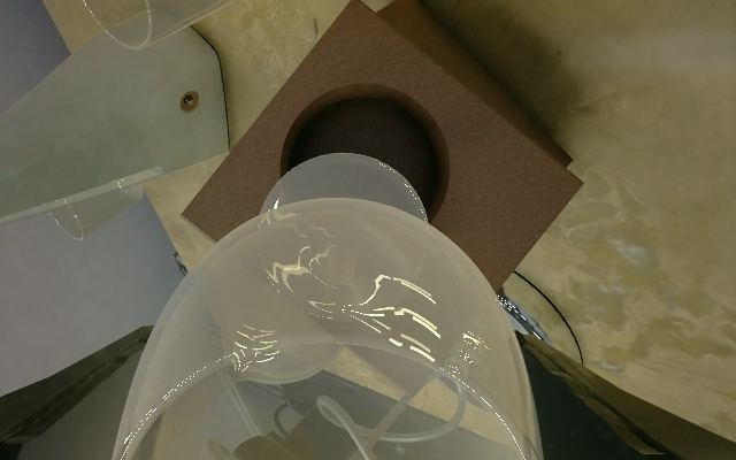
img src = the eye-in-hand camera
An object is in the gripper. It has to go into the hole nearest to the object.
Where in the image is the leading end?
(343, 238)

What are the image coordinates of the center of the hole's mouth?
(365, 168)

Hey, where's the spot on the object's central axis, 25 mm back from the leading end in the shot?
(342, 252)

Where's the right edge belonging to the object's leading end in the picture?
(428, 238)

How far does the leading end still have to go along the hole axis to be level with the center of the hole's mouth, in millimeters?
Hard to tell from nearly end-on: roughly 11 to 42 mm. A look from the side would help.

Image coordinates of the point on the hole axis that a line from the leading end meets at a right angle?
(366, 167)

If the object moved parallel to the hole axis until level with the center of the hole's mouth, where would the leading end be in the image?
(343, 236)

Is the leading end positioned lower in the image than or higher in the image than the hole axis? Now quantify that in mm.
29.8 mm lower

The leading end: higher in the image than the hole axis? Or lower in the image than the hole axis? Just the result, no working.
Lower

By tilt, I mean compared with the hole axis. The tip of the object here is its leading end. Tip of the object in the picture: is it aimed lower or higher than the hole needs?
higher

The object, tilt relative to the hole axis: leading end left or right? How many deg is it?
0°
